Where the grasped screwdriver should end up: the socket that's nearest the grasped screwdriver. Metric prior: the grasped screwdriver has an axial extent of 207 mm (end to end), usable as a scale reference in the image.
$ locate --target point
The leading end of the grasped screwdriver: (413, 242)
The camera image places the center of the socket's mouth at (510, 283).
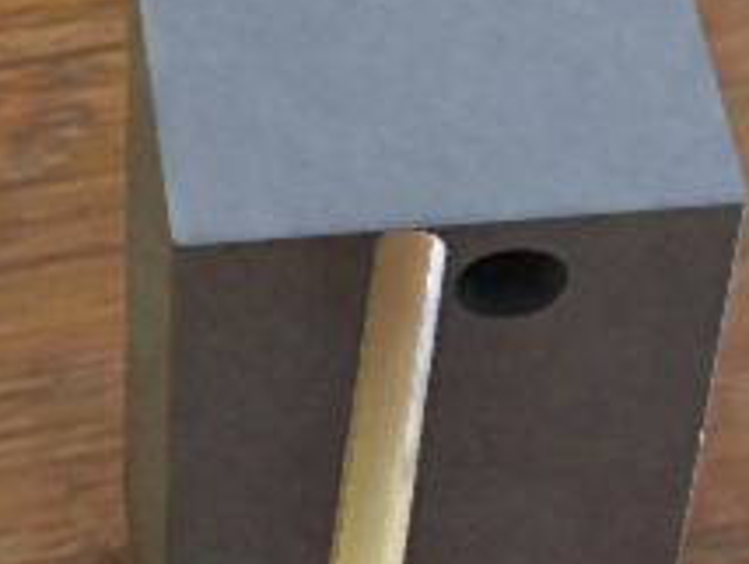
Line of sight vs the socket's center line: 51.2°
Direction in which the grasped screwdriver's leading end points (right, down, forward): [0.15, -0.84, 0.52]
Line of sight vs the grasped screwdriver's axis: 63.4°
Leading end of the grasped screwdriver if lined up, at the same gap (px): (518, 319)
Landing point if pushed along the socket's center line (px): (406, 206)
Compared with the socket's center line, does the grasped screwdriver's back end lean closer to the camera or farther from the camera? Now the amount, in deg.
10.9° farther
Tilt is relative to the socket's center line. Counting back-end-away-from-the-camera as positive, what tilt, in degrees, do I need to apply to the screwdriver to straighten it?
-10.9 degrees
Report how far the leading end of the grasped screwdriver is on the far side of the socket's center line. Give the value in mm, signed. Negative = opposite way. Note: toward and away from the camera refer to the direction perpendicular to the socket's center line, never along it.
-10
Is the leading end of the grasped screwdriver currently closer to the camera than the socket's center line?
Yes
